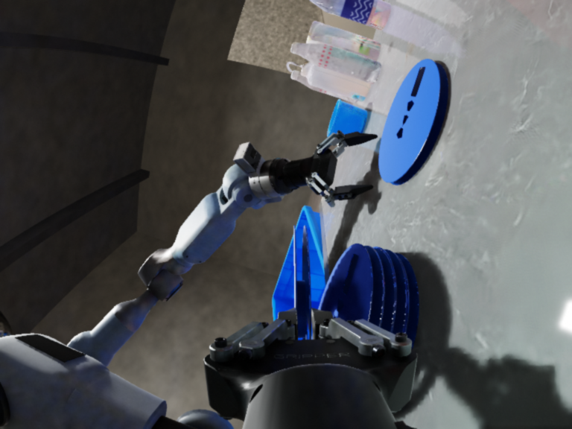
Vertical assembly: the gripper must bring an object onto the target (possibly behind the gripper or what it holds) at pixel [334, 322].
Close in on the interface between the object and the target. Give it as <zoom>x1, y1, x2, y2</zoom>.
<zoom>250, 139, 540, 429</zoom>
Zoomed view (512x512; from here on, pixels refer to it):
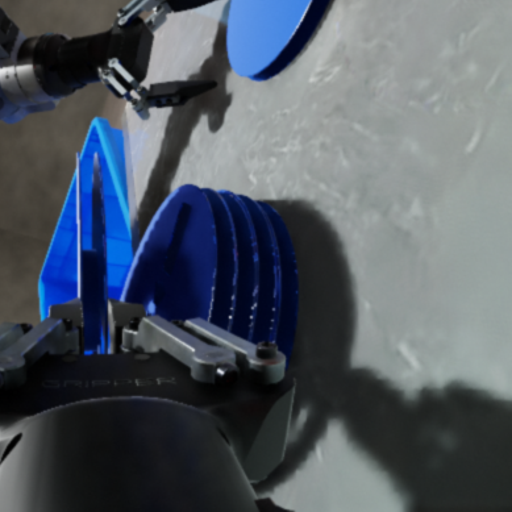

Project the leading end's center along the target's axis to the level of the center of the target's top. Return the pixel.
(151, 312)

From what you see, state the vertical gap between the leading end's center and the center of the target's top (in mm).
34.0 mm

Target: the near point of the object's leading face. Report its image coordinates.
(108, 308)

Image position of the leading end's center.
(98, 300)

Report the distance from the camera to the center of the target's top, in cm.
31.1 cm

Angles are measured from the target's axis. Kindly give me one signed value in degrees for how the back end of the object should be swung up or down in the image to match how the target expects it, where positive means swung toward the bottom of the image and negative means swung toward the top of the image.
-15°

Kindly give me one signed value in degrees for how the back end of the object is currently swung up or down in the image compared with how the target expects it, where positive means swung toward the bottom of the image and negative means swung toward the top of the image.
+15°

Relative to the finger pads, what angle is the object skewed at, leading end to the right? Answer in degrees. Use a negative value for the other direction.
90

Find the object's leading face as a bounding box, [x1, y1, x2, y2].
[93, 151, 108, 448]

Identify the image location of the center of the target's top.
(148, 323)

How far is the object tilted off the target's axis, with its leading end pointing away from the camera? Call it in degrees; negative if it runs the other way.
-8

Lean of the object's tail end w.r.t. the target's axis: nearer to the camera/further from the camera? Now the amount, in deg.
Further, 8°

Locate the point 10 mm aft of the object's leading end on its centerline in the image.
(81, 300)
